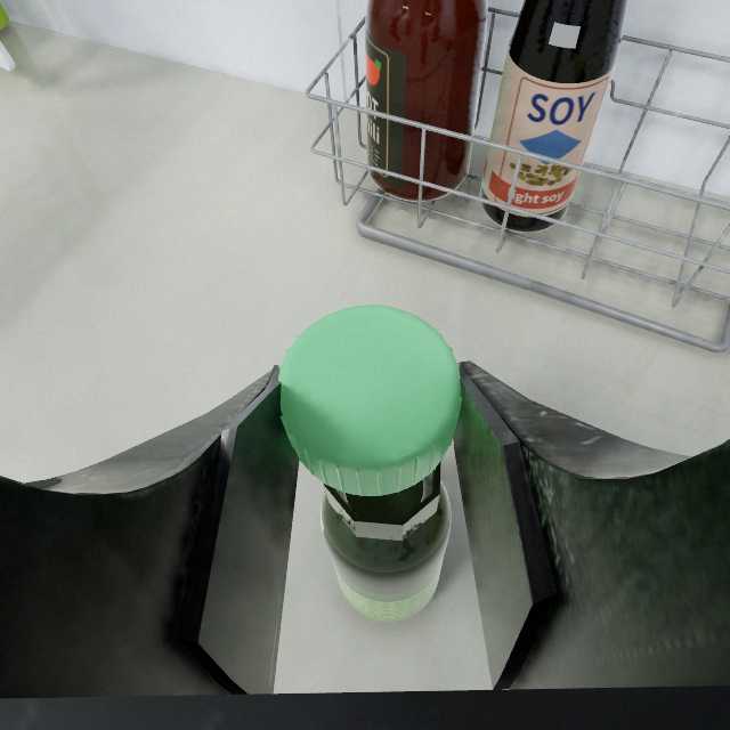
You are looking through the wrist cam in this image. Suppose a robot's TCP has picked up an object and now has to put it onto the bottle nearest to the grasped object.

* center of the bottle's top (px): [383, 466]
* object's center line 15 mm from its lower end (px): [369, 384]
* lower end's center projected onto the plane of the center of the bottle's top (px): [374, 458]
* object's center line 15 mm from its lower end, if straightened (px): [368, 382]
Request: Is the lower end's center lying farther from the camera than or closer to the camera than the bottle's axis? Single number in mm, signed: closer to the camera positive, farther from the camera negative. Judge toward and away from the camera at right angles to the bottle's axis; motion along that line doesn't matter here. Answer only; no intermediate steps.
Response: -2
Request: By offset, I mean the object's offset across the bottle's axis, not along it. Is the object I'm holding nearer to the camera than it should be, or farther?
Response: It's farther than it should be.
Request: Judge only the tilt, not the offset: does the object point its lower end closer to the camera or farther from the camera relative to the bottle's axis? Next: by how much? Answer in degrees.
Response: farther, 2 deg
